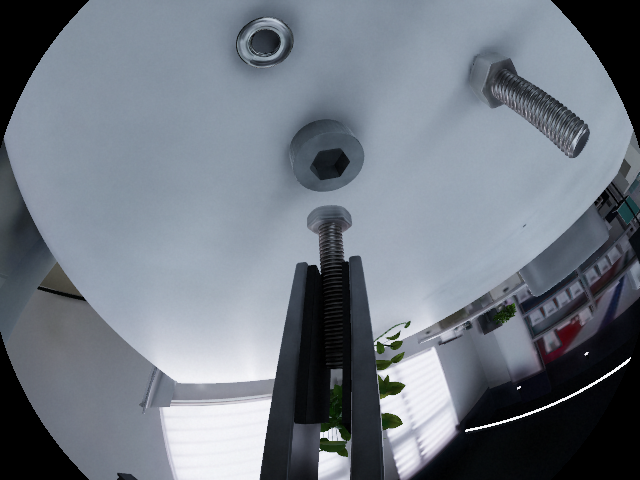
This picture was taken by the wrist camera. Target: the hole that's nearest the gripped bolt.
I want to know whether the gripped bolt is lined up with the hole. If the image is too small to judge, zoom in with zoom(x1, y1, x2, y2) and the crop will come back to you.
zoom(200, 100, 490, 390)
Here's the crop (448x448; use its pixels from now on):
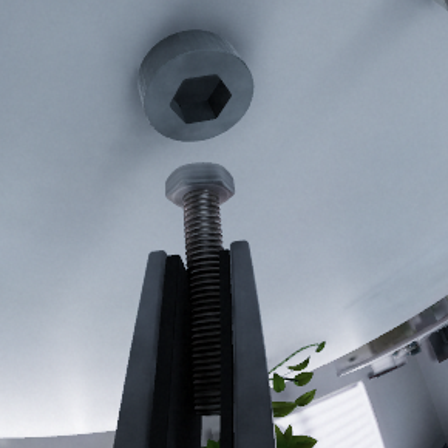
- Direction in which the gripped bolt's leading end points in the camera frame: [-0.05, -0.92, 0.39]
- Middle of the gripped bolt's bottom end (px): [199, 177]
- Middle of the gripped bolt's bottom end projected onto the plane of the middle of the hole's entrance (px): [180, 125]
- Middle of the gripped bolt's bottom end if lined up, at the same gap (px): [223, 150]
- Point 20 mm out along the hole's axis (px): [221, 144]
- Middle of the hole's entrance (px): [201, 100]
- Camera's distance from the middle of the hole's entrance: 10.7 cm
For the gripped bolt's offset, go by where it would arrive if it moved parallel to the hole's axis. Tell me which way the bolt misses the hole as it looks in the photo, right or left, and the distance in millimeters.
Left, 8.7 millimeters
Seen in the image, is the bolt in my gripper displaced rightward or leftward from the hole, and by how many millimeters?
Leftward, 8.7 mm
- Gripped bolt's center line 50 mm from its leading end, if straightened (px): [260, 359]
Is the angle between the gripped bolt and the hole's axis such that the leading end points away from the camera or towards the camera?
Towards
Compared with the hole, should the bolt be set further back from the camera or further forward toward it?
Further forward
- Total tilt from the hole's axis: 16.1 degrees
